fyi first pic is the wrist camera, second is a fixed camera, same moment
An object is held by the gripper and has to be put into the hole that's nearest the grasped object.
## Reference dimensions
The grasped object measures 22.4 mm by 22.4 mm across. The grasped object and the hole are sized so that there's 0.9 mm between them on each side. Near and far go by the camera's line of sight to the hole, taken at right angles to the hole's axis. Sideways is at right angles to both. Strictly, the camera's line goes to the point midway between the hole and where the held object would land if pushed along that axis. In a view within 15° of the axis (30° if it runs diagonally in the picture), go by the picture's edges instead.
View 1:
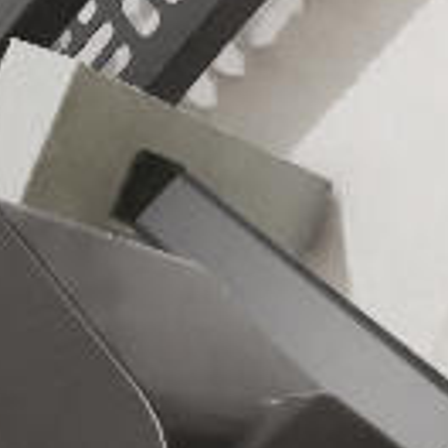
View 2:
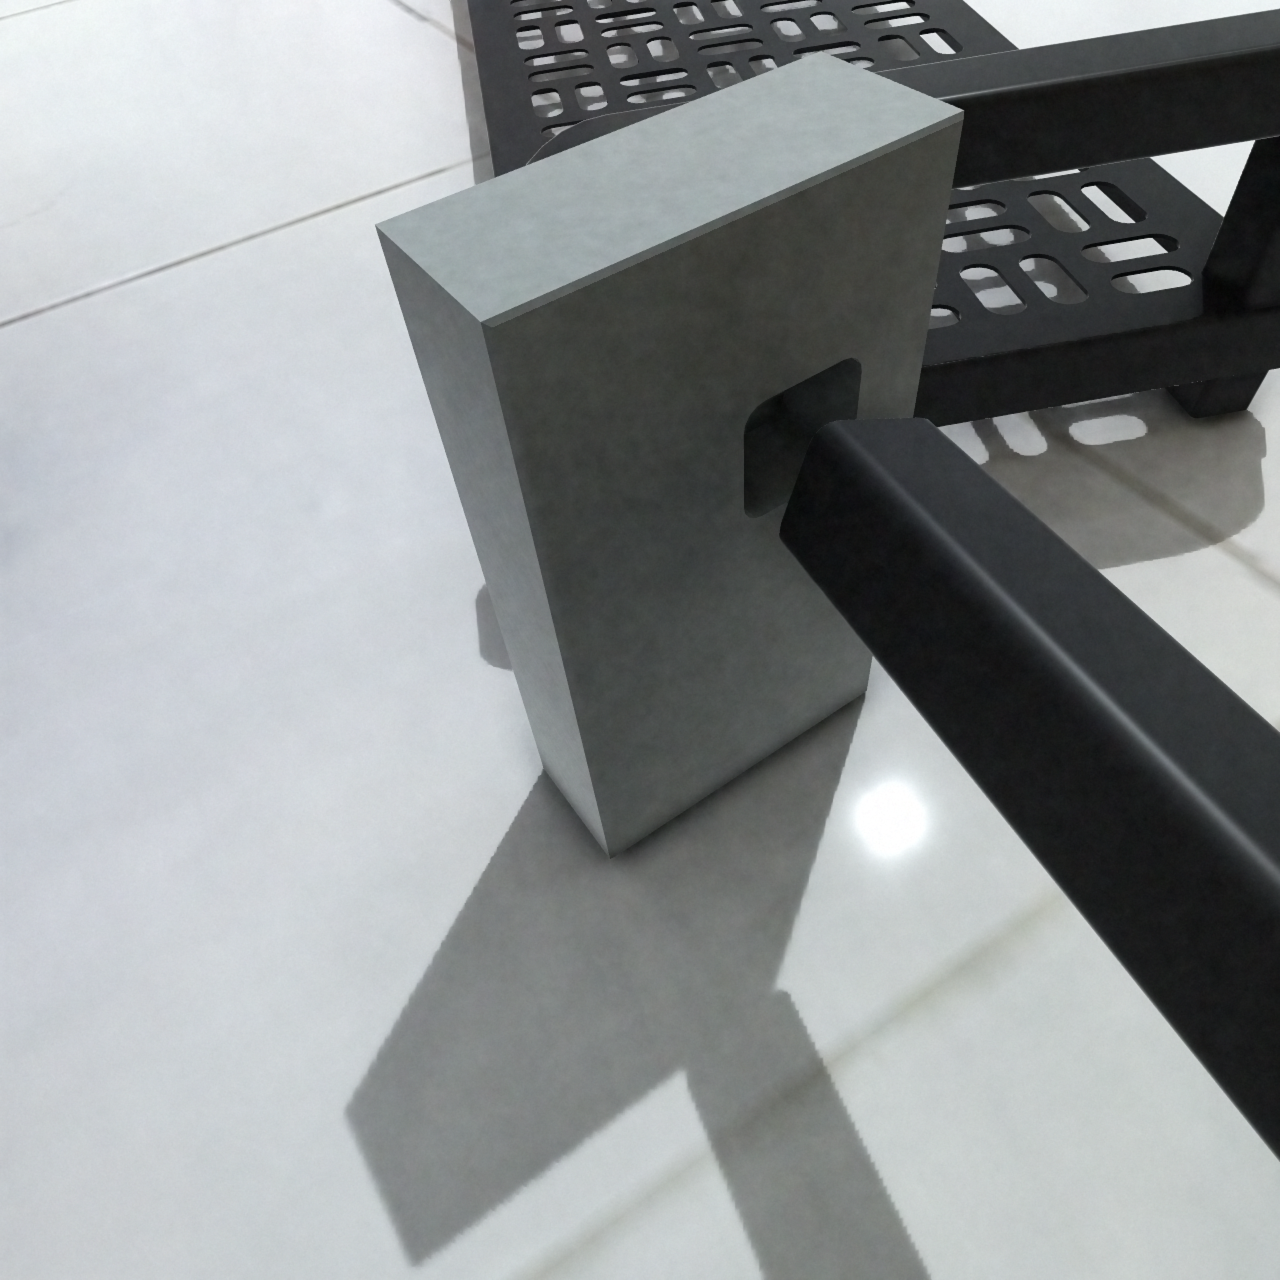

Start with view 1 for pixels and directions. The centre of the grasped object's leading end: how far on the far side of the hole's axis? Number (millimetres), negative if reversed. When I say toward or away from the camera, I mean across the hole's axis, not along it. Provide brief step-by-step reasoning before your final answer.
View 1: leading end at (175, 216), hole at (149, 195)
View 2: leading end at (853, 481), hole at (801, 440)
Let g be the gap along the axis, d the offset away from view 1's camera, and s the offset downward in view 1
s ≈ 2.4 mm
In view 1 it looks 9.0 mm out along the axis: 0.73 g + 0.68 d = 9.0
In view 2 it looks 0.1 mm across the axis (down is positive): 0.69 d + 0.72 s = 0.1
Solving: g = 14.5 mm, d = -2.4 mm
Answer: -2.4

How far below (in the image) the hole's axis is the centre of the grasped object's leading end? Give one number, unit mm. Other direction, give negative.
2.4

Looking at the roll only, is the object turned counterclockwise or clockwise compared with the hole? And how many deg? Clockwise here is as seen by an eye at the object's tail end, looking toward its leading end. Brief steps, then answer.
Across its leading end, its midline runs from (147, 246) to (202, 187)
Matched to the hole, that would run from (155, 250) to (195, 182)
So it's rolled about 19° clockwise
Answer: 19° clockwise

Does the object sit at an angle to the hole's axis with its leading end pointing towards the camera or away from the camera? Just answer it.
away

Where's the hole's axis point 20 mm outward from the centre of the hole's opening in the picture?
(197, 217)

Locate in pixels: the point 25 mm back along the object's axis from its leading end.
(228, 262)

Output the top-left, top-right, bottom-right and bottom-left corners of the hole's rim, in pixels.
(138, 146), (190, 166), (160, 240), (105, 226)

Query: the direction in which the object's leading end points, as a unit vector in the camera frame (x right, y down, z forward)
[-0.64, -0.41, 0.66]

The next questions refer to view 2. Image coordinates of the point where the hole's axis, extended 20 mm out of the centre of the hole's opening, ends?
(887, 506)

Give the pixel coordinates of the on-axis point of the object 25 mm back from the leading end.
(949, 582)

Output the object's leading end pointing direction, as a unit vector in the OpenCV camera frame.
[-0.38, -0.66, 0.65]

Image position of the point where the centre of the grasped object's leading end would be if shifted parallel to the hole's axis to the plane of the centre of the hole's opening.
(792, 434)

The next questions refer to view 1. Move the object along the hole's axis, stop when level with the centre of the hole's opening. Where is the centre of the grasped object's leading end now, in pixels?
(141, 200)
